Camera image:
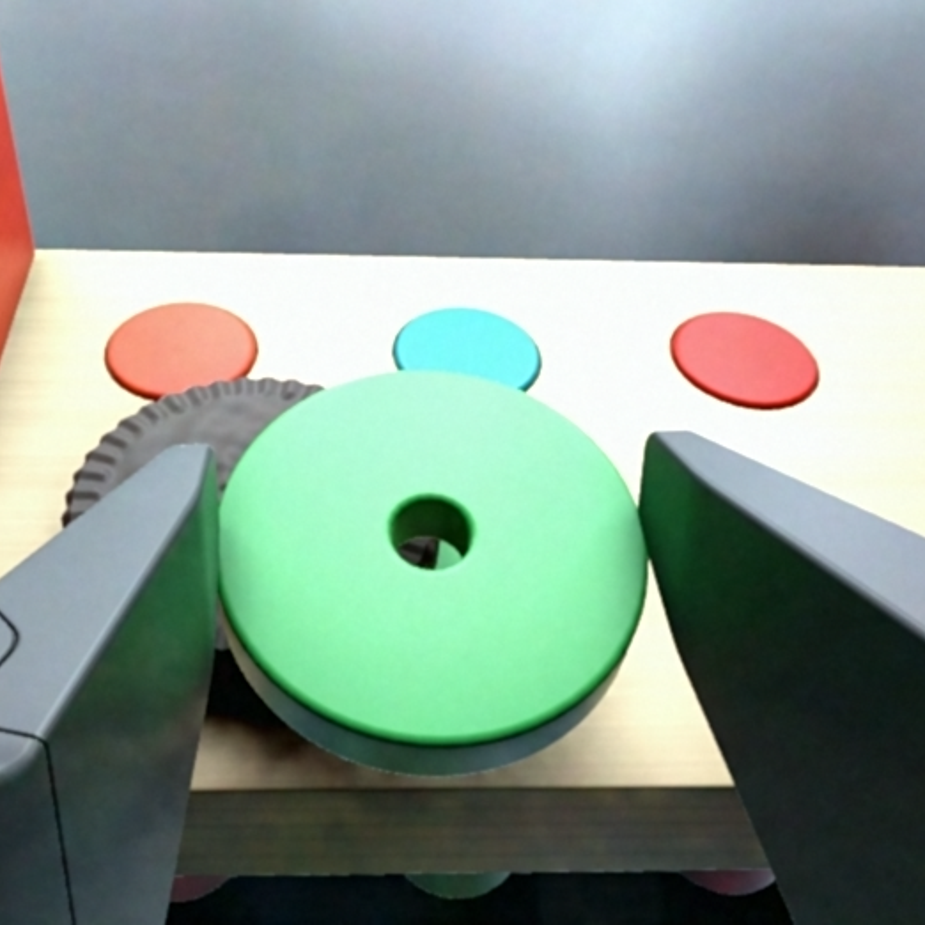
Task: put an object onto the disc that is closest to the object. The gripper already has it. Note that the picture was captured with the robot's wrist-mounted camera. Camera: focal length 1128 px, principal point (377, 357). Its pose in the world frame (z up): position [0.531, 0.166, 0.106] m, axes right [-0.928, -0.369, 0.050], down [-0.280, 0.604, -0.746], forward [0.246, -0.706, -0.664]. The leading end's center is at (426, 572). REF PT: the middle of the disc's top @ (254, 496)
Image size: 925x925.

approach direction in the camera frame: [-0.05, 0.75, 0.66]
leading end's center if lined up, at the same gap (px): (252, 447)
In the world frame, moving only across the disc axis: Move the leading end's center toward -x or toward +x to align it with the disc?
+x
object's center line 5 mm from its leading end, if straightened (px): (430, 542)
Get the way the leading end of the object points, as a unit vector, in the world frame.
[0.03, -0.12, -0.99]
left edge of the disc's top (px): (66, 490)
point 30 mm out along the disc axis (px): (247, 301)
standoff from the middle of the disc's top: 8 mm
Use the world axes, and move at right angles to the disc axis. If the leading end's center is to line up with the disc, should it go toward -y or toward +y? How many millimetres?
9 mm -y
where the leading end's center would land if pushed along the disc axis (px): (420, 620)
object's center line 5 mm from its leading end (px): (429, 547)
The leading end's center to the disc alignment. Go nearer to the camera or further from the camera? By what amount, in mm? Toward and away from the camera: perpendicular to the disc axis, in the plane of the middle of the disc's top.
17 mm further
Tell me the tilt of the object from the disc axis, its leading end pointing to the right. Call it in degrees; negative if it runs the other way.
+1.1
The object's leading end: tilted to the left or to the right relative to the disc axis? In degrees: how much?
1.1° right
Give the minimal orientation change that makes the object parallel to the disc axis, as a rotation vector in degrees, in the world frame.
[7, 2, 0]
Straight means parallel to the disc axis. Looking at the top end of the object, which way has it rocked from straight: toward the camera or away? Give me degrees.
Toward the camera, 7.3°
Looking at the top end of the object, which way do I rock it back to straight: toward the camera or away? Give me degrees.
Away from the camera, 7.3°
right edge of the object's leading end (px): (632, 577)
